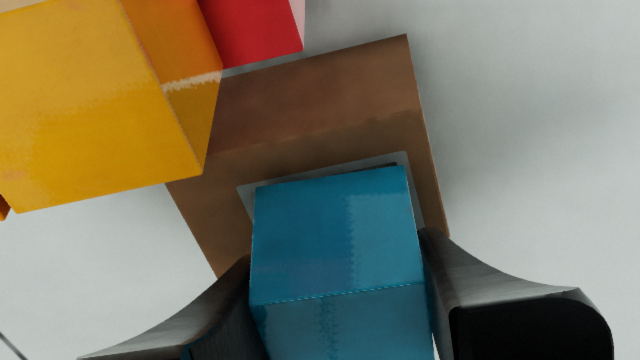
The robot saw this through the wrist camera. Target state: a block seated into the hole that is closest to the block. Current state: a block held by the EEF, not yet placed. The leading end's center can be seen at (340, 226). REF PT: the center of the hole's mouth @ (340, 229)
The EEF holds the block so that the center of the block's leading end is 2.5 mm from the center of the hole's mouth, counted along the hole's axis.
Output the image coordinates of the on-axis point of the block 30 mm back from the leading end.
(346, 314)
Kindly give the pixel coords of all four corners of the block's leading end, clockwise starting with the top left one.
(254, 186), (404, 163), (416, 263), (285, 281)
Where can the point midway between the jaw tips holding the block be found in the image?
(345, 278)
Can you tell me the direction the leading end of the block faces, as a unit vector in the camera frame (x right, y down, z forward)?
[-0.03, -0.66, 0.75]
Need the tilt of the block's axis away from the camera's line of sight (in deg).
46°
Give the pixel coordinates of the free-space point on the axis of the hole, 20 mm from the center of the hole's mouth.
(342, 283)
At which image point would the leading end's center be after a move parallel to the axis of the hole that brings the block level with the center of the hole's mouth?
(340, 220)
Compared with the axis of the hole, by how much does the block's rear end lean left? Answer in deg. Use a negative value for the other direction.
-1
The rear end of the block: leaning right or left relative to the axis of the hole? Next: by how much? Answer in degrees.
Right, 1°
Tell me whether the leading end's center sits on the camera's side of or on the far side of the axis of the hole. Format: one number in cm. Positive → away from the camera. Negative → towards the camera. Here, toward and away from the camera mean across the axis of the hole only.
-0.35
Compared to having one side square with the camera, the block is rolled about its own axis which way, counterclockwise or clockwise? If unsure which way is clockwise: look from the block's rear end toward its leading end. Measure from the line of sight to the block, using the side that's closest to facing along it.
Counterclockwise
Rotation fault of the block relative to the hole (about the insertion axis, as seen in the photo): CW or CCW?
CW
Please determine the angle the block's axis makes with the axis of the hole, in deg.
2°
